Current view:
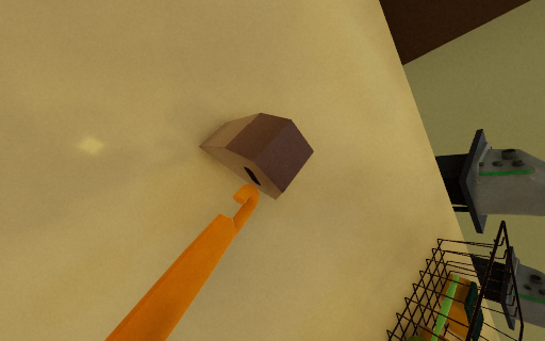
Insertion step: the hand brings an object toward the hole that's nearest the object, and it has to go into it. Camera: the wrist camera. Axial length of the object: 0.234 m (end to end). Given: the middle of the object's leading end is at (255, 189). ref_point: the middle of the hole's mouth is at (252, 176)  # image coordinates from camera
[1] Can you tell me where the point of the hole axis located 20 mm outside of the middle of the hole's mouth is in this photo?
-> (228, 203)
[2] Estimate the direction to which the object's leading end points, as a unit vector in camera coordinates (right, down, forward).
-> [0.44, -0.58, 0.69]
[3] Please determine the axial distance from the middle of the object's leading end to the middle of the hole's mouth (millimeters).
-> 5.4
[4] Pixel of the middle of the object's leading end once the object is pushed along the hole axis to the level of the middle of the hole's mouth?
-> (261, 181)
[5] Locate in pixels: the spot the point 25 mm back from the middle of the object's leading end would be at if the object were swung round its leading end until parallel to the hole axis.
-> (223, 227)
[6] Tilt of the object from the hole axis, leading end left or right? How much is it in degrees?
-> 0.9° left
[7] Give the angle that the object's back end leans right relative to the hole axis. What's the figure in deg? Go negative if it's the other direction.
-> 0.9
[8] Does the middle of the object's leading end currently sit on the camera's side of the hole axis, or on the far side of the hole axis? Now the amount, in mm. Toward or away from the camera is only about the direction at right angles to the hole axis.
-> Can't tell exactly from this view: probably between 9.0 mm to the camera's side and 2.0 mm to the far side. I'd look again from closer, or from another side.
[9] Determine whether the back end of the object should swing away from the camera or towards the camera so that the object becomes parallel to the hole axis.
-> Away
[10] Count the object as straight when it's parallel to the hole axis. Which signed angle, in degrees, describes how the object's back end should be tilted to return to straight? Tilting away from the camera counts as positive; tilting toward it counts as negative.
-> +23.2°
